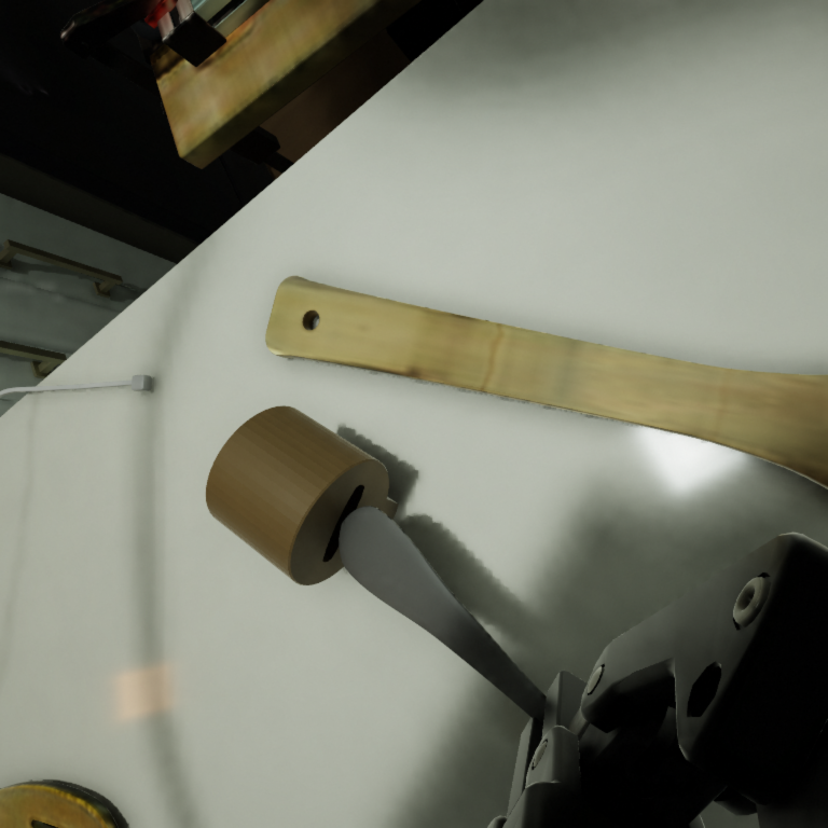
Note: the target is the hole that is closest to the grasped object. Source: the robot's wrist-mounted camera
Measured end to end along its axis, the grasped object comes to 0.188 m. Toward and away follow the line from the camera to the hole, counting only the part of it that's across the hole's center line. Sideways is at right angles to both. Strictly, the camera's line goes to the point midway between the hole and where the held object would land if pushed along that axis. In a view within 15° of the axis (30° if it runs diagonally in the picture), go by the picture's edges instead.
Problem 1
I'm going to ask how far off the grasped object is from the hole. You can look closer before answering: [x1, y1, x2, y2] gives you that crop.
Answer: [310, 400, 630, 720]
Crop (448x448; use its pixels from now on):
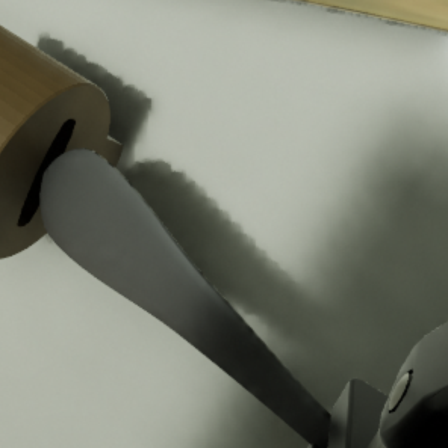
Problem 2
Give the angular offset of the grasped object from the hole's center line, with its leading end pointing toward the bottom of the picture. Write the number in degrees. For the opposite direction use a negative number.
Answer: -6
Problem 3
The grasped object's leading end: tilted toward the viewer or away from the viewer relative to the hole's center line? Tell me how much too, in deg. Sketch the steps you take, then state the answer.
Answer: If it were straight, the grasped object would be seen about 64° from end-on
It's seen about 53° from end-on
Its rear end leans 64 - 53 = 11° toward the viewer, so its leading end points away from the viewer
=> Away, 11°
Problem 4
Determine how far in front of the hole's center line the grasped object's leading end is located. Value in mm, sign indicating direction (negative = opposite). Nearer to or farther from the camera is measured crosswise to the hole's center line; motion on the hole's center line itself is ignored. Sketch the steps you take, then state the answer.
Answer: Leading end at [47, 172], hole at [45, 173]
Gap along the axis ≈ 0.3 mm
Pushed straight in, it lands at [46, 171]
Its miss has a component of 0.4 px toward the viewer
Scale that way ≈ 2.03 px/mm
Offset = 0.4 / 2.03 = 0.2 mm
=> 0.2
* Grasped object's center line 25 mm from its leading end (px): [119, 238]
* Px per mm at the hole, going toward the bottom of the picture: 4.6
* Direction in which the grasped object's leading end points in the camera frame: [-0.65, -0.44, 0.62]
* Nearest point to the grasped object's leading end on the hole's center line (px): [46, 174]
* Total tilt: 12°
